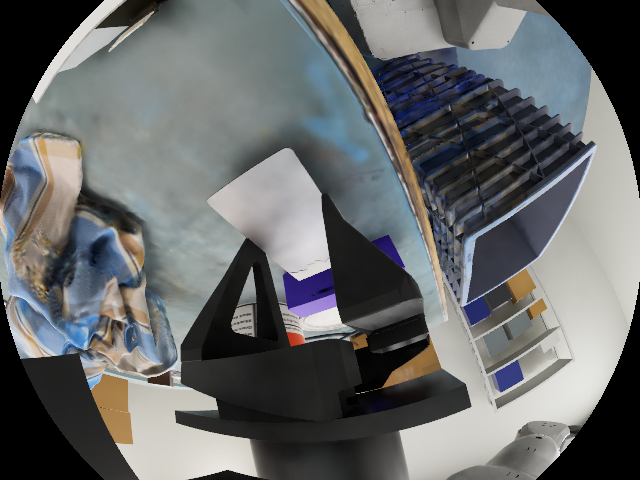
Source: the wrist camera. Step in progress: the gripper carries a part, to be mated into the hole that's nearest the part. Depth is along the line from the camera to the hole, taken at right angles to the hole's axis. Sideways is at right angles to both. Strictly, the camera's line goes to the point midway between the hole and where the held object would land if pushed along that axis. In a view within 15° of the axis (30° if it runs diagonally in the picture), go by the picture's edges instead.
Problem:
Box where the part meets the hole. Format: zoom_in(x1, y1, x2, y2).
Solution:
zoom_in(180, 140, 380, 340)
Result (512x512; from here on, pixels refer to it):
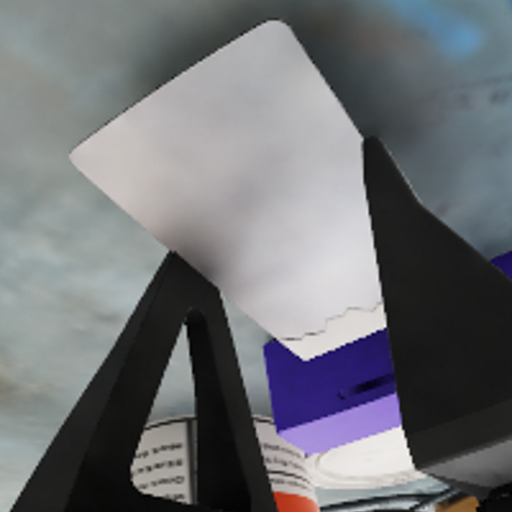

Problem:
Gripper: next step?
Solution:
Tilt the part's rear end 7 deg right and 5 deg to the near side, pivoting on its leading end. Shift the part 0.6 mm right. Then guide it straight in.
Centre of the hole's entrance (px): (408, 371)
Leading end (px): (378, 327)
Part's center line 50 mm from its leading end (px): (285, 226)
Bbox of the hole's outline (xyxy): [335, 339, 483, 401]
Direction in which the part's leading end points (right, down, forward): [0.44, 0.54, 0.71]
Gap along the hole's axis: 34.4 mm
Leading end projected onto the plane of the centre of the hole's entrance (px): (407, 372)
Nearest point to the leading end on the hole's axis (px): (380, 326)
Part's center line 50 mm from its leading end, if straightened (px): (314, 224)
